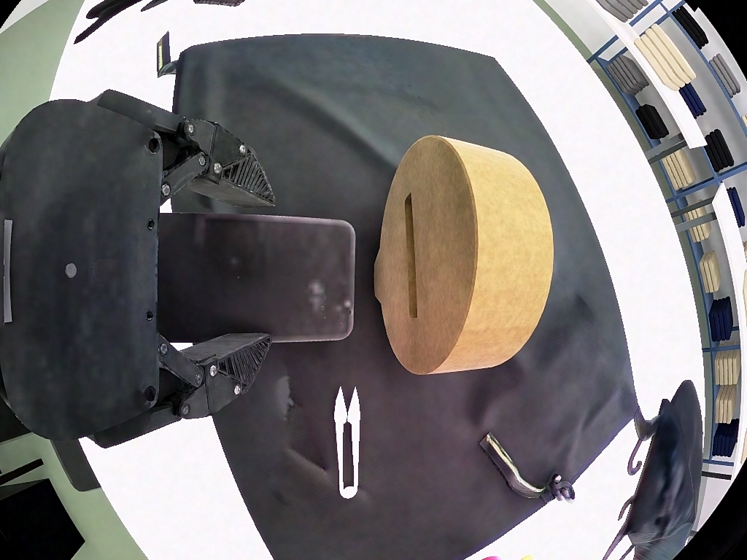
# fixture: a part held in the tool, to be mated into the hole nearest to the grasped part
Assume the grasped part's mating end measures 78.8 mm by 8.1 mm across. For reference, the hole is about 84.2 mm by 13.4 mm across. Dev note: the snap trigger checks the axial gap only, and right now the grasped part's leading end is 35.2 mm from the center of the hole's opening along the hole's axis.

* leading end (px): (352,280)
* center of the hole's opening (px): (410,253)
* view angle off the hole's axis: 69°
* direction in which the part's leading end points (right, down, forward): [0.92, 0.01, 0.39]
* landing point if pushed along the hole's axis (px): (402,281)
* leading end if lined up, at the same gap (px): (358,251)
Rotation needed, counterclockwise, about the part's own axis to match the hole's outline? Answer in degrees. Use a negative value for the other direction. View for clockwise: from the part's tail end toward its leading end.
12
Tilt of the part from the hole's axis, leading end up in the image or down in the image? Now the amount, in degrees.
0°
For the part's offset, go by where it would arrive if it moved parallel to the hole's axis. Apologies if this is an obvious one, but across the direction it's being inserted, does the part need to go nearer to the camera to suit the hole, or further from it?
nearer
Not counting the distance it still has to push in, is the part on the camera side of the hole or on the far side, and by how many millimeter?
On the far side, 13.8 mm.
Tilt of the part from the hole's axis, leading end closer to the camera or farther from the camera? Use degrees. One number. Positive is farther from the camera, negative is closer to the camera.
8
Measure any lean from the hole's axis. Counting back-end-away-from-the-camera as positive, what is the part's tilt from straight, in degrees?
-8 degrees
